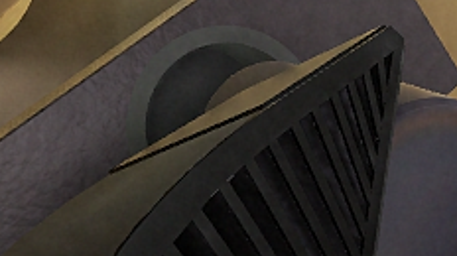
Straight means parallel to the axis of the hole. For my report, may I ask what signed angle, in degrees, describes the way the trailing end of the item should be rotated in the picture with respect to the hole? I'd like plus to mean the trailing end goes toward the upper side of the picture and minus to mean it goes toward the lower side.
+12°
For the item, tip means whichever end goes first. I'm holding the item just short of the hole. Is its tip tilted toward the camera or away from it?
Toward the camera.
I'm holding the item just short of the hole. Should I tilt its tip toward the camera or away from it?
Away from the camera.
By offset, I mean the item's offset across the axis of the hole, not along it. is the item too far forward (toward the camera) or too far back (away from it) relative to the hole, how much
too far back, 2.6 mm
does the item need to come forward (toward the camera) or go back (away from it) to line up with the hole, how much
forward, 2.6 mm
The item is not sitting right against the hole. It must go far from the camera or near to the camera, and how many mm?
Near to the camera, by 2.6 mm.
